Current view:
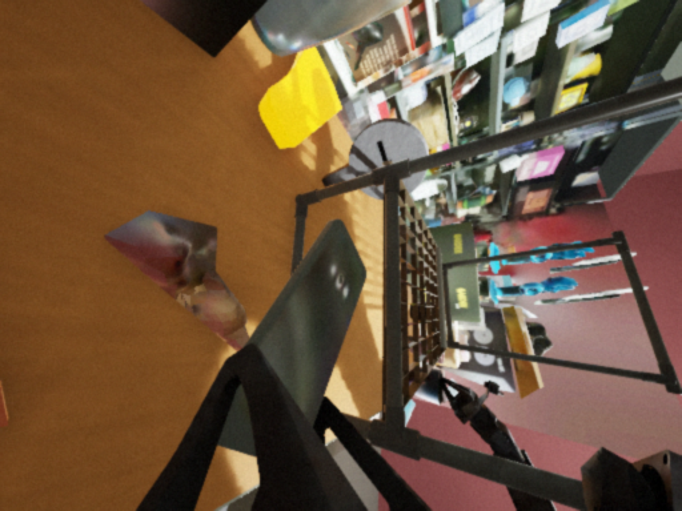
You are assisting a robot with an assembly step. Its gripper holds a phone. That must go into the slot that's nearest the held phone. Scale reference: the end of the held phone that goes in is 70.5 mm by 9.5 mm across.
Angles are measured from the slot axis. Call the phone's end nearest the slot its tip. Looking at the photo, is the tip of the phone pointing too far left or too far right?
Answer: It's pointing too far right.

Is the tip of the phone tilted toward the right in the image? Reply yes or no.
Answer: yes

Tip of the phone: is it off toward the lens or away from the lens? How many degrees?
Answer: Away from the lens, 2°

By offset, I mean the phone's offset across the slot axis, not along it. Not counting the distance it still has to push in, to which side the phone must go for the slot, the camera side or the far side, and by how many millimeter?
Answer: To the far side, 4.5 mm.

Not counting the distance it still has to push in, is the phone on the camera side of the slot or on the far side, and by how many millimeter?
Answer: On the camera side, 4.5 mm.
